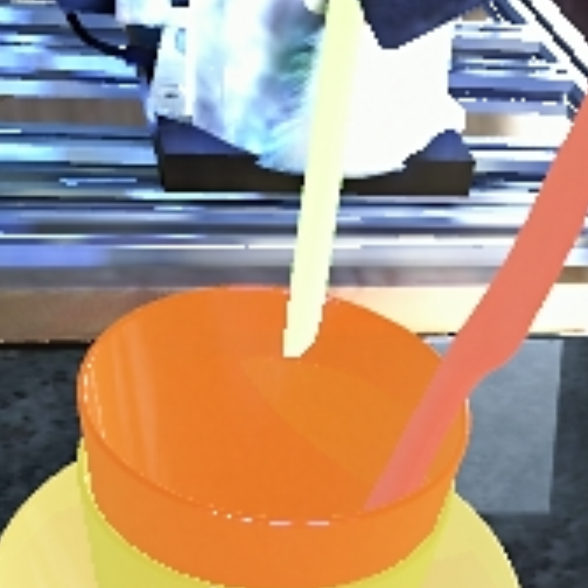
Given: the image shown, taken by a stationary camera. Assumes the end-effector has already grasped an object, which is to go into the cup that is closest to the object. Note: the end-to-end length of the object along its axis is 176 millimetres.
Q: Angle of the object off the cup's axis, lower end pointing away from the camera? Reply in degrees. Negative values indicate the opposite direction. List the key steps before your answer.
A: If it were straight, the object would be seen about 56° from end-on
It's seen about 63° from end-on
Its rear end leans 63 - 56 = 7° farther from the camera, so its lower end points closer to the camera
Answer: -7
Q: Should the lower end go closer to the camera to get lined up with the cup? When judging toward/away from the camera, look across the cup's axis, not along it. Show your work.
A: Lower end at (295, 352), cup at (279, 392)
Gap along the axis ≈ 6.9 mm
Pushed straight in, it lands at (291, 381)
Its miss has a component of 12.9 px farther from the camera
Scale that way ≈ 2.99 px/mm
Offset = 12.9 / 2.99 = 4.3 mm
Answer: yes
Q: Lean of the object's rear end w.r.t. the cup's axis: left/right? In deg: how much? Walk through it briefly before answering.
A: Lower end at (295, 352)
50 mm back along its center line: (327, 97)
If it were straight, that would be at (321, 109)
The difference has a component of 4.5 px right
At about 5.86 px/mm, that's 4.5 / 5.86 = 0.8 mm
Its rear end leans asin(0.8 / 50) = 1° that way, so its lower end points left
Answer: 1° right
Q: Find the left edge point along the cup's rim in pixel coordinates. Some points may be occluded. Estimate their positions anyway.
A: (90, 370)
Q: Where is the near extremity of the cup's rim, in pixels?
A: (265, 516)
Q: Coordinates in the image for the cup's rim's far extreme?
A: (291, 294)
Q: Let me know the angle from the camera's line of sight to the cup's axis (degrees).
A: 54
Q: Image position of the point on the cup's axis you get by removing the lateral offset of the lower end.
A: (282, 363)
